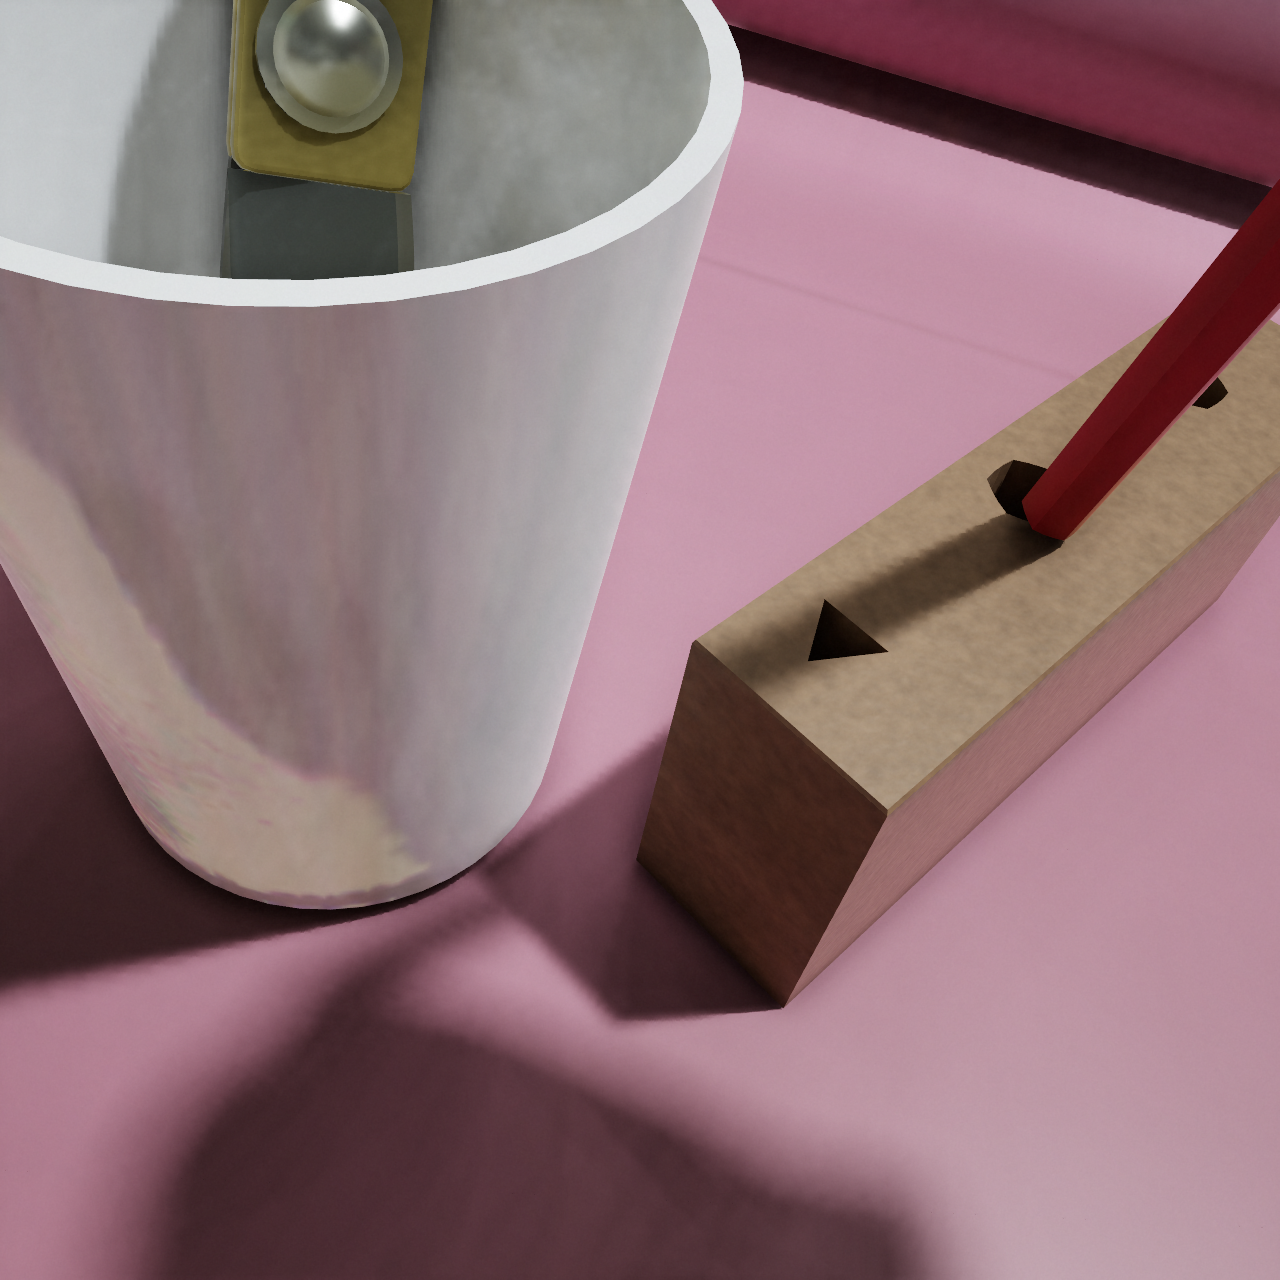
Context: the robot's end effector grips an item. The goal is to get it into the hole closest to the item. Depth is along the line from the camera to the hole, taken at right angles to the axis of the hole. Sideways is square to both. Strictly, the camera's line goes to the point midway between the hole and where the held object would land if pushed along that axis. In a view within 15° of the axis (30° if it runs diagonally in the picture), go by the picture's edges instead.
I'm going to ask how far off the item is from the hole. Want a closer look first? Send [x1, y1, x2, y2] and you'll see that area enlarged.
[780, 280, 1180, 680]
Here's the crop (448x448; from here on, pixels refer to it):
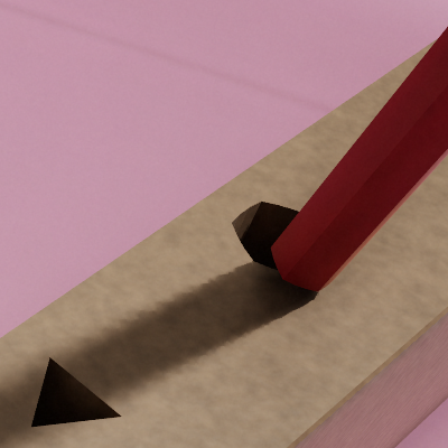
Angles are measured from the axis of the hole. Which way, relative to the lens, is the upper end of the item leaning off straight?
Toward the lens
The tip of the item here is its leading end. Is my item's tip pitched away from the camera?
Yes.
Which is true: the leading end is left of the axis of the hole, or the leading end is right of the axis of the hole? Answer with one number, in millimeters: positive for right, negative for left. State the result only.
+3
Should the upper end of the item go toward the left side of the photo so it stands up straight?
Yes
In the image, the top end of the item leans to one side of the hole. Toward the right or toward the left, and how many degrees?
Toward the right, 8°
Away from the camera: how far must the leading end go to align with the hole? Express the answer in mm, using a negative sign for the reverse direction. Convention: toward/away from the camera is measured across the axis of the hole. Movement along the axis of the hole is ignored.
+6
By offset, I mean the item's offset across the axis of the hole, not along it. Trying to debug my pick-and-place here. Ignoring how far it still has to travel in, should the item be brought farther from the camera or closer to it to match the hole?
Farther
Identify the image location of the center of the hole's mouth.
(284, 238)
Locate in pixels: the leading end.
(305, 259)
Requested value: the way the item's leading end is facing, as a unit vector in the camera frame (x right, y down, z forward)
[-0.15, 0.42, 0.89]
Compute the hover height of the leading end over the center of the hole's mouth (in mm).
3
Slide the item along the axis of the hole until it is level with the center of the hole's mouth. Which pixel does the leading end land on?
(294, 279)
